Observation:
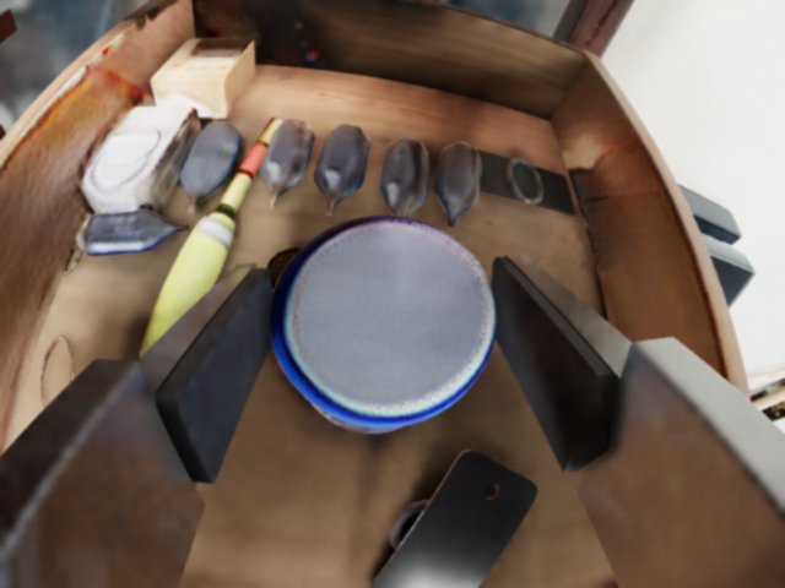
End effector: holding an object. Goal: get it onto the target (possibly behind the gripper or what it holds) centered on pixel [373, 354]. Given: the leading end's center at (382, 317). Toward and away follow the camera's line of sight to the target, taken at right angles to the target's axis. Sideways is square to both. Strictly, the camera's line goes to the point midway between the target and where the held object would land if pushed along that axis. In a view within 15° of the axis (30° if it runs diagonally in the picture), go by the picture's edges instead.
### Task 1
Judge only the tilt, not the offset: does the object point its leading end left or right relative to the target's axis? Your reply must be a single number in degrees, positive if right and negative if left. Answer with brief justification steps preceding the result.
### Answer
Leading end at (382, 317)
10 mm back along its center line: (382, 295)
If it were straight, that would be at (391, 295)
The difference has a component of 9.0 px left
At about 5.37 px/mm, that's 9.0 / 5.37 = 1.7 mm
Its back end leans asin(1.7 / 10) = 10° that way, so its leading end points right
=> 10

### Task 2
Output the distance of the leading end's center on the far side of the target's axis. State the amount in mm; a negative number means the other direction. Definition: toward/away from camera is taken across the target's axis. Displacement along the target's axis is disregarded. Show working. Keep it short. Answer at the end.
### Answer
Leading end at (382, 317), target at (373, 354)
Gap along the axis ≈ 31.7 mm
Pushed straight on, it lands at (364, 363)
Its miss has a component of 11.1 px to the near side
Scale that way ≈ 3.27 px/mm
Offset = 11.1 / 3.27 = 3.4 mm
=> -3.4

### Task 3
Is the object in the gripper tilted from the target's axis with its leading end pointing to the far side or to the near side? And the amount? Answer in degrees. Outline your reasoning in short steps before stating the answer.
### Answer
Leading end at (382, 317)
10 mm back along its center line: (382, 295)
If it were straight, that would be at (391, 295)
The difference has a component of 3.0 px to the near side
At about 4.67 px/mm, that's 3.0 / 4.67 = 0.6 mm
Its back end leans asin(0.6 / 10) = 3° that way, so its leading end points to the far side
=> Far side, 3 degrees
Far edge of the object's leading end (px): (416, 234)
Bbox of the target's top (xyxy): [295, 286, 447, 431]
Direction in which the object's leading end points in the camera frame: [-0.01, 0.47, 0.88]
